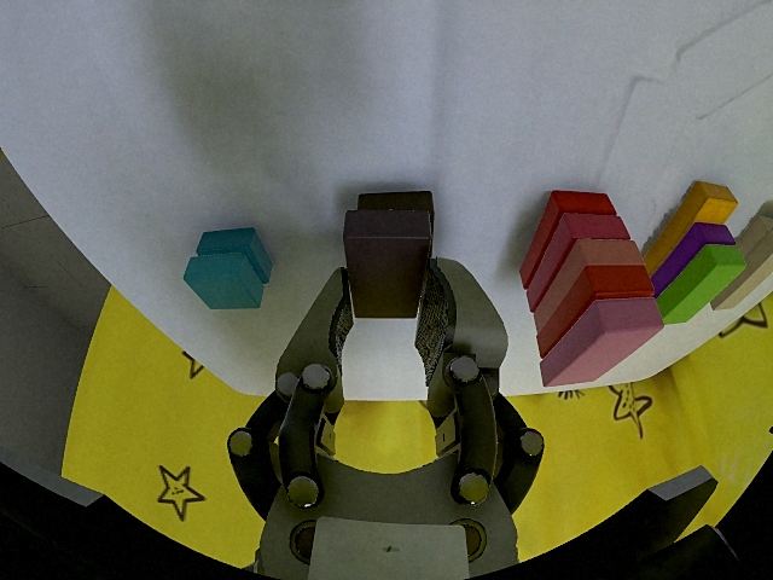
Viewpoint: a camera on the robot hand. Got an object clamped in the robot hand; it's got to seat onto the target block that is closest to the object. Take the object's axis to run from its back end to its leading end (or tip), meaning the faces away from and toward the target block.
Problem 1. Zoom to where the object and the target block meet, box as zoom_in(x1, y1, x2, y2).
zoom_in(290, 110, 490, 310)
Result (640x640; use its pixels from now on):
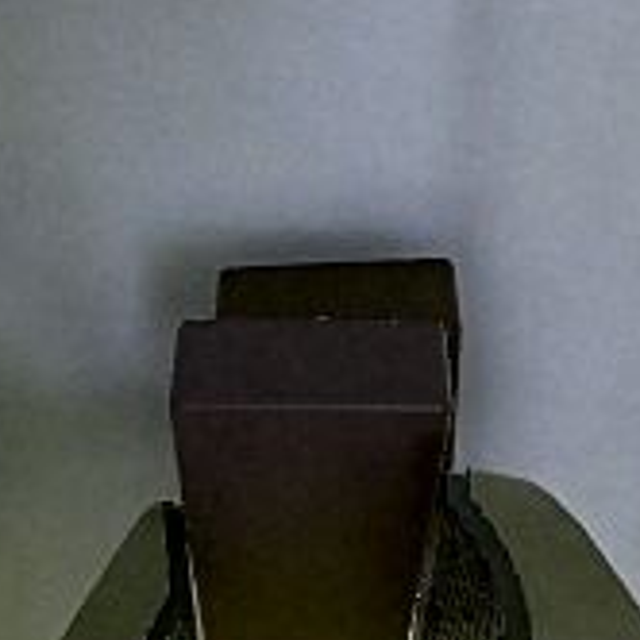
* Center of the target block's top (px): (345, 485)
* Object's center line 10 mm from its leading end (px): (307, 542)
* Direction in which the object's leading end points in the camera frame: [0.00, -0.86, 0.51]
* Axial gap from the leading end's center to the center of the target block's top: 4.1 mm
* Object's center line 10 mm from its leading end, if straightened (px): (307, 541)
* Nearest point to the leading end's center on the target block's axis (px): (346, 509)
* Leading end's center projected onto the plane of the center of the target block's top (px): (307, 452)

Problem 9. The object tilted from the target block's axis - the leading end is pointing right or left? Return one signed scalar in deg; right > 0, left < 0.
0.1

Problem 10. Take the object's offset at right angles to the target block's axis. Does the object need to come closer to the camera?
No.

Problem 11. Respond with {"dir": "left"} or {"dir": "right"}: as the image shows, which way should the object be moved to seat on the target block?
{"dir": "right"}

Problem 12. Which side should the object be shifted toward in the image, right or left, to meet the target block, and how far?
Right, 5.1 mm

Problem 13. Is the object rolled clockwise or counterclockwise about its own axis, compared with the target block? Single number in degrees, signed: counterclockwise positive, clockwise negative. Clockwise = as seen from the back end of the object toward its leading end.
-4.2

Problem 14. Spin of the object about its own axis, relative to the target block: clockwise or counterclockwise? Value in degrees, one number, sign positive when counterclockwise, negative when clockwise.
-4.2
